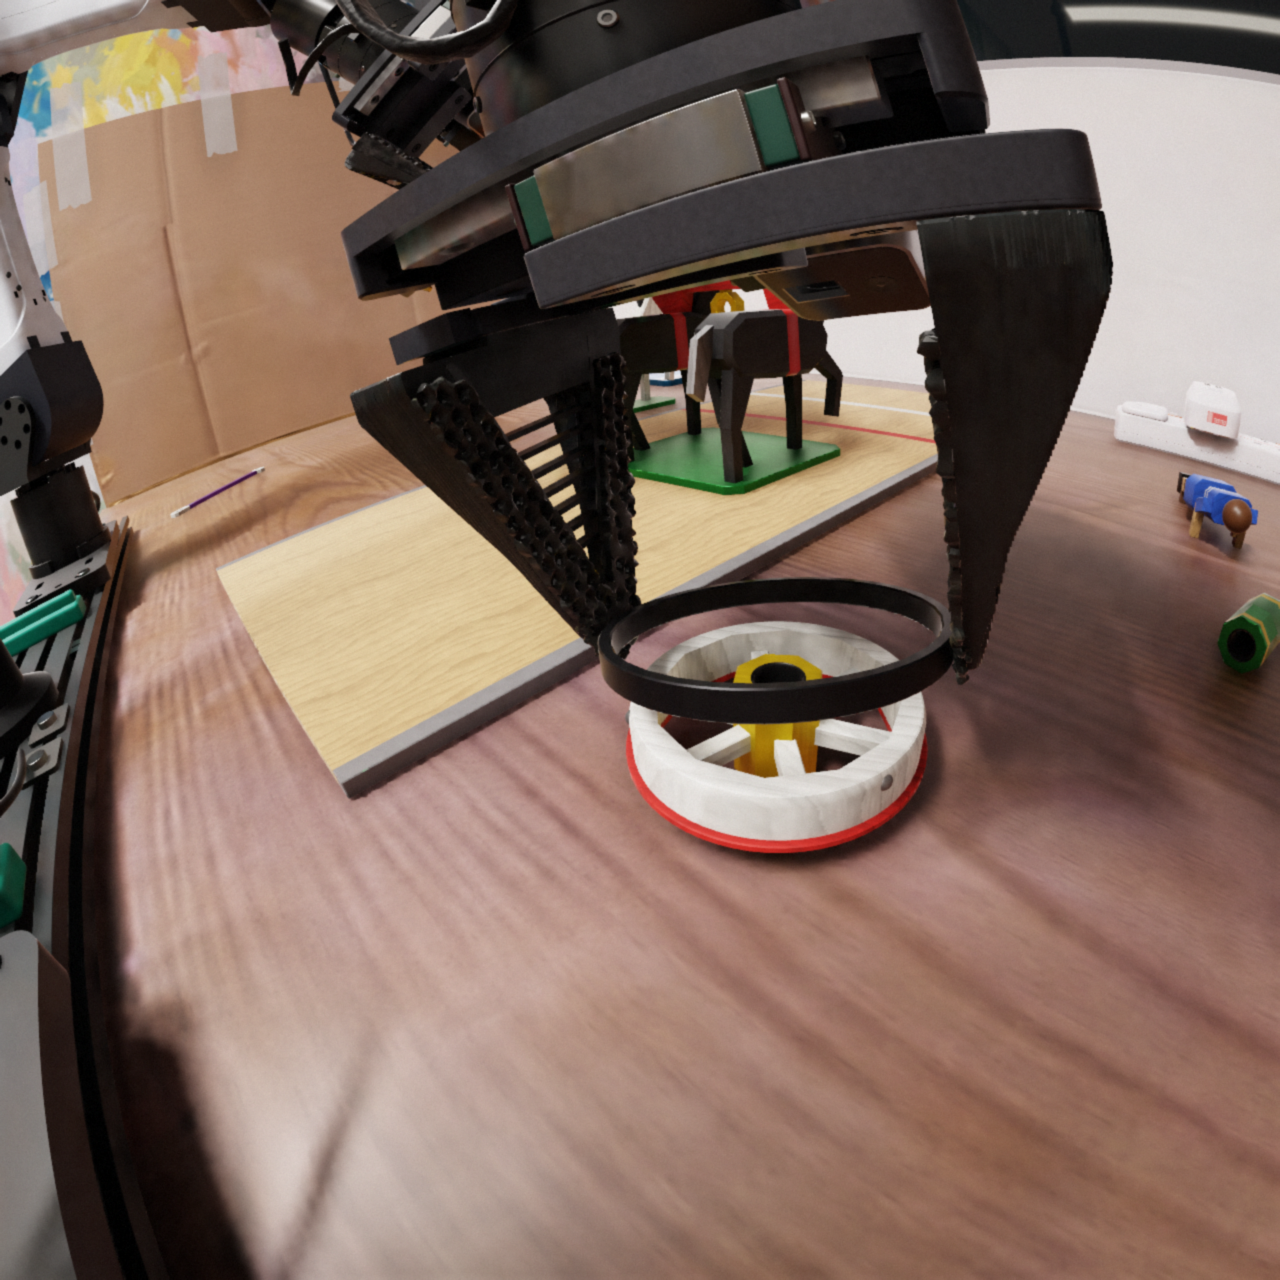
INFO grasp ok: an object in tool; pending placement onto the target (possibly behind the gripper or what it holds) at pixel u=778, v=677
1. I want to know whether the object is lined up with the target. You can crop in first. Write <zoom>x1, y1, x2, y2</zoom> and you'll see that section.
<zoom>510, 320, 1070, 880</zoom>
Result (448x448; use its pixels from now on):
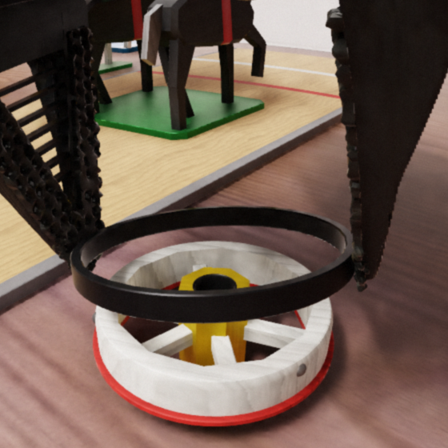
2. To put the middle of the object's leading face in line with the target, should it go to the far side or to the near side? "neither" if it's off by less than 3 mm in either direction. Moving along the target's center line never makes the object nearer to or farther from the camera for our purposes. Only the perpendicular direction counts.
neither
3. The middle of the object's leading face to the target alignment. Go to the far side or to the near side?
far side
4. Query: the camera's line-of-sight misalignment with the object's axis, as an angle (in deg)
71°
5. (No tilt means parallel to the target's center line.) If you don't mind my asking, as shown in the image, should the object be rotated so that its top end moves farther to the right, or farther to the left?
Its top end should move 3° farther to the right.
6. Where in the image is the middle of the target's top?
[214, 286]
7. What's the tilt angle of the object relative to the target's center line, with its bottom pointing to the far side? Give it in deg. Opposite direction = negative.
-12
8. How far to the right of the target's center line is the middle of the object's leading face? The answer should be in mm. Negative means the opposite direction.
-0.3
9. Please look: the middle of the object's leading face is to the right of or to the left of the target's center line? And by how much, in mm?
left, 0.3 mm
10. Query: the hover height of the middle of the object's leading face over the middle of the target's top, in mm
9.2 mm
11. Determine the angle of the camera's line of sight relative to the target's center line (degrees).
56°
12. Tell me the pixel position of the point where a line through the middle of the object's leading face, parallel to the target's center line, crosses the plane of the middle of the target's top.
[213, 290]
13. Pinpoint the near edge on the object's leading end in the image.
[210, 324]
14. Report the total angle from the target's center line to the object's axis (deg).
12°
